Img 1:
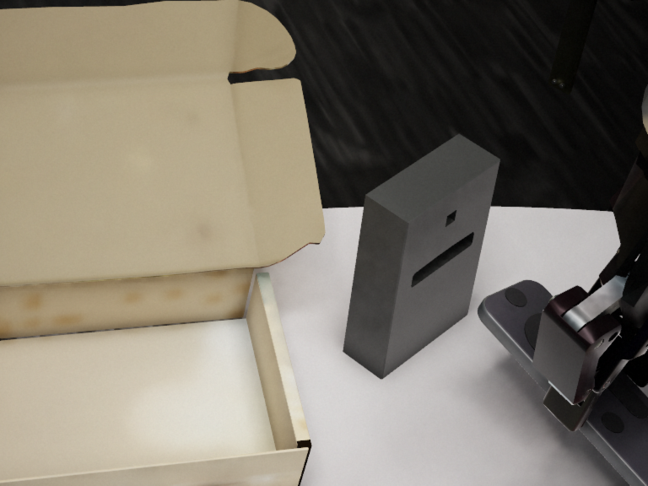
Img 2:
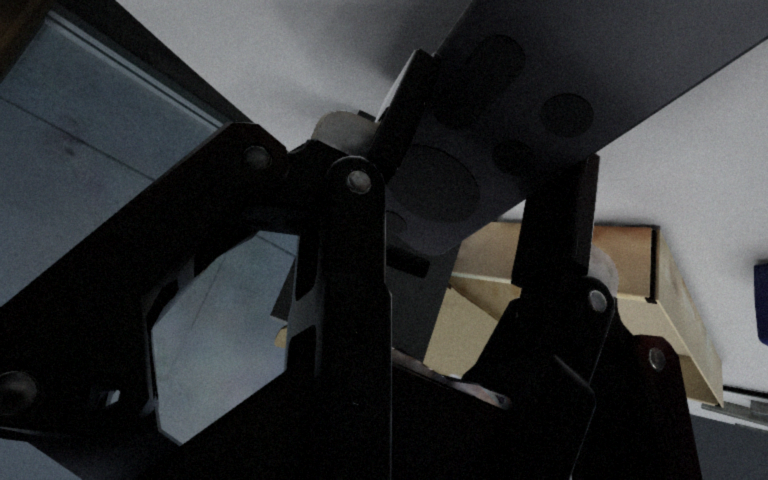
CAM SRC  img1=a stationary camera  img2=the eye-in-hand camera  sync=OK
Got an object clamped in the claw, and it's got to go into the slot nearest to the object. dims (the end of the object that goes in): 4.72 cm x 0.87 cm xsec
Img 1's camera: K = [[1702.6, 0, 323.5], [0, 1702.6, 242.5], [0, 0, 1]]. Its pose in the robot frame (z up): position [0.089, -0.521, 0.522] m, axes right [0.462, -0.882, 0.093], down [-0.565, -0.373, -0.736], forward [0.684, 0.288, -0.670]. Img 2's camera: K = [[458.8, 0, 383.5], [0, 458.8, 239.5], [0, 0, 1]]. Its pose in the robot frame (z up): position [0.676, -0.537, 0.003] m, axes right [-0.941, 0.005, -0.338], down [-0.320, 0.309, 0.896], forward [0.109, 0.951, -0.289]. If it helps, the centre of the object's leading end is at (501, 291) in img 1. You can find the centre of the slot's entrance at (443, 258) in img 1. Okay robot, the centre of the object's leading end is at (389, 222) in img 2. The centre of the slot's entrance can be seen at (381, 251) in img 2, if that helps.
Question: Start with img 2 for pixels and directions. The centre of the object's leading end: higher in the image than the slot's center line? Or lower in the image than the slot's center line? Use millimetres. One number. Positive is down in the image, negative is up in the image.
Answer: -5
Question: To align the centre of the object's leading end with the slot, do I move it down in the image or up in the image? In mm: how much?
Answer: down, 5 mm
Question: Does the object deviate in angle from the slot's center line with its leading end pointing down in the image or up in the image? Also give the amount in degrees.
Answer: down, 10 deg
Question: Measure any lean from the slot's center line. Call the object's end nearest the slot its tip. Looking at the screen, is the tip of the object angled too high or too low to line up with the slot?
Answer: Too low
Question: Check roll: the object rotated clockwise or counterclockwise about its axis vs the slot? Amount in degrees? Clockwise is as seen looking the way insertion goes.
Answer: clockwise, 11 deg
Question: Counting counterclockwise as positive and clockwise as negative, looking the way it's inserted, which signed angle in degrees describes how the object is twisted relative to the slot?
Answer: -11°
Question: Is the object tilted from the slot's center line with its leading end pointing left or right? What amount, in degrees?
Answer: left, 10 deg
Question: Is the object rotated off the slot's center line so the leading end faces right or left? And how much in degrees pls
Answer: left, 10 deg
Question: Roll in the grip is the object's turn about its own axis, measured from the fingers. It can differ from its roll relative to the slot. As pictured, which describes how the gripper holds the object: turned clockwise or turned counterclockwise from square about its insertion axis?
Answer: It's held turned clockwise from square.
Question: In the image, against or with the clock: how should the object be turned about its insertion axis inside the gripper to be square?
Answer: against the clock
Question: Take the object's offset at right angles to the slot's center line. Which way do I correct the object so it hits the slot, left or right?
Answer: right
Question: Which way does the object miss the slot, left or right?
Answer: left
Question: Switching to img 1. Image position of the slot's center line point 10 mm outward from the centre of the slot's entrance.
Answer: (458, 269)
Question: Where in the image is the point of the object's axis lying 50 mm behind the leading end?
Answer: (569, 364)
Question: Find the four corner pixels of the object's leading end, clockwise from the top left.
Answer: (481, 297), (528, 276), (521, 286), (474, 307)
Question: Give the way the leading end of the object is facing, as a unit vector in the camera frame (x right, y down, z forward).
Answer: [-0.62, -0.70, 0.35]
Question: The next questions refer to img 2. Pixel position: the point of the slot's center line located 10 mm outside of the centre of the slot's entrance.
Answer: (386, 247)
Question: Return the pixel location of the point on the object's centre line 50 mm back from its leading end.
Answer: (455, 157)
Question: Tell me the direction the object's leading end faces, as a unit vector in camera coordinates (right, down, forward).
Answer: [-0.40, 0.37, 0.84]
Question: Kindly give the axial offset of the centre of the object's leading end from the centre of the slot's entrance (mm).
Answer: 34 mm
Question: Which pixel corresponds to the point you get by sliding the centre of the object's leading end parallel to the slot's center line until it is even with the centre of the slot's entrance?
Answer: (371, 240)
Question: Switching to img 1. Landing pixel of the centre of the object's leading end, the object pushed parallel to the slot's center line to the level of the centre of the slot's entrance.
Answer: (450, 257)
